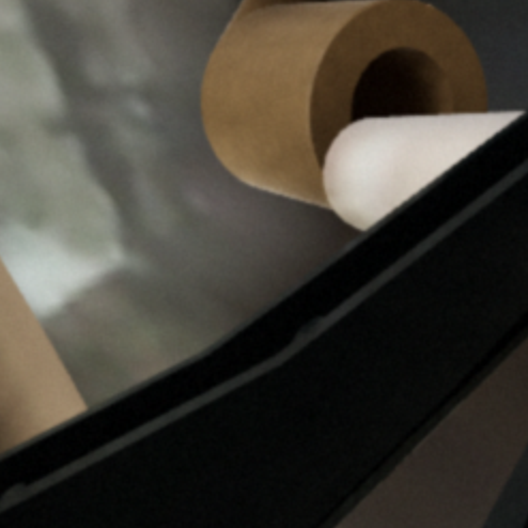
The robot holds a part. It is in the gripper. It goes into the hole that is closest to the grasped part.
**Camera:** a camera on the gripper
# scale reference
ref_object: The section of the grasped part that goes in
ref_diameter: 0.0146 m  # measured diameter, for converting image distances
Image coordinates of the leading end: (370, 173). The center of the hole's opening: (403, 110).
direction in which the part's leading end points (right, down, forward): [-0.41, 0.08, 0.91]
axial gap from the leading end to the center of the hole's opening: 9.8 mm
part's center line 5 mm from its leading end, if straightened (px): (395, 178)
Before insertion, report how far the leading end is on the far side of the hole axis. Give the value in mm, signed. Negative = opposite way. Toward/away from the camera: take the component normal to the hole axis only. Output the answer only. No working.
-11.0
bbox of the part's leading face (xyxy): [320, 117, 418, 230]
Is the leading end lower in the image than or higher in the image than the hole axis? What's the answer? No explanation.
lower
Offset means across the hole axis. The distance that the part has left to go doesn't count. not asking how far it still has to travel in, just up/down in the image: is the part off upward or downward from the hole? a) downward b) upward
a
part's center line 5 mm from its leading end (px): (391, 176)
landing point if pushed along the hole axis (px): (326, 163)
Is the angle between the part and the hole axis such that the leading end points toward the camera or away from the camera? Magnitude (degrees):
away, 7.2 degrees
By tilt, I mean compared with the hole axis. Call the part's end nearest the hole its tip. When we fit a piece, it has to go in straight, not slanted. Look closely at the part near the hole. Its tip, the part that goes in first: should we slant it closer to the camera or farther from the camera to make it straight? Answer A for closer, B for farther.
A
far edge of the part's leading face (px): (418, 179)
